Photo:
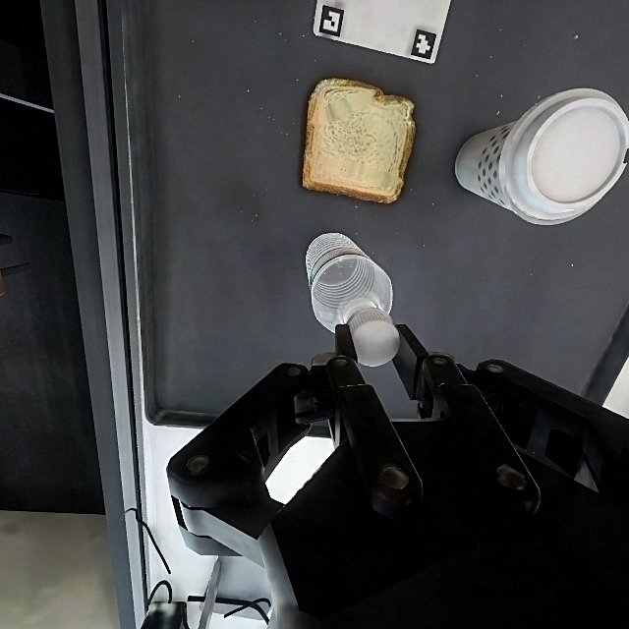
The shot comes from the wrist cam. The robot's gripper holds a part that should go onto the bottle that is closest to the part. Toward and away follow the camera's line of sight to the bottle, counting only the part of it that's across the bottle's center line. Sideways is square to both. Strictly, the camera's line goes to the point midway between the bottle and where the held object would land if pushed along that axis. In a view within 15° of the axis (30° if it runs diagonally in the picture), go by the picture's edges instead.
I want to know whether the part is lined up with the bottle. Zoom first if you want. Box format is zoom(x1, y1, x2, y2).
zoom(310, 270, 410, 370)
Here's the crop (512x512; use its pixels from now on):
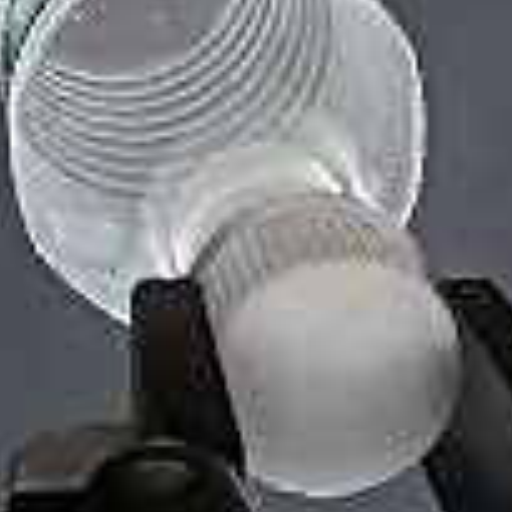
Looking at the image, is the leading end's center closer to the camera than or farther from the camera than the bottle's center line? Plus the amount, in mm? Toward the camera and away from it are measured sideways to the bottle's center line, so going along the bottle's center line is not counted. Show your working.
Leading end at (302,313), bottle at (278,267)
Gap along the axis ≈ 21.7 mm
Pushed straight on, it lands at (265,235)
Its miss has a component of 35.4 px closer to the camera
Scale that way ≈ 7.77 px/mm
Offset = 35.4 / 7.77 = 4.6 mm
So: Closer, 4.6 mm
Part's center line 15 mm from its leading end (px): (331,377)
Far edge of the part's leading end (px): (353,417)
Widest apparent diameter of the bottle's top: 189 px
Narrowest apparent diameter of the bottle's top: 168 px
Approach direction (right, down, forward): [-0.05, -0.37, 0.93]
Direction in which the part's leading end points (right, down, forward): [-0.03, -0.36, 0.93]
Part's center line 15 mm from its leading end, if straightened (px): (334,379)
